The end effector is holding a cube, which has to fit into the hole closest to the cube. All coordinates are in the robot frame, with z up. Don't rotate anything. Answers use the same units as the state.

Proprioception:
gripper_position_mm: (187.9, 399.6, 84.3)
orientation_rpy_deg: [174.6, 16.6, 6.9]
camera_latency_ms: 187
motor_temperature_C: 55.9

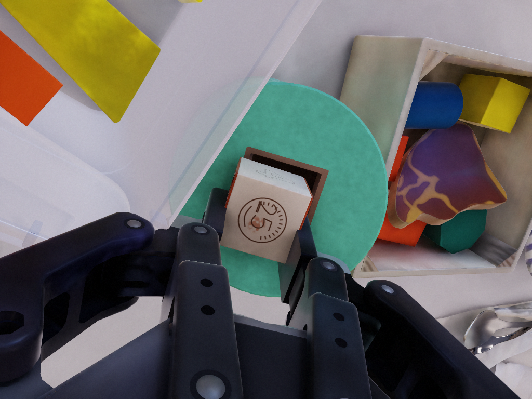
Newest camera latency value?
187 ms
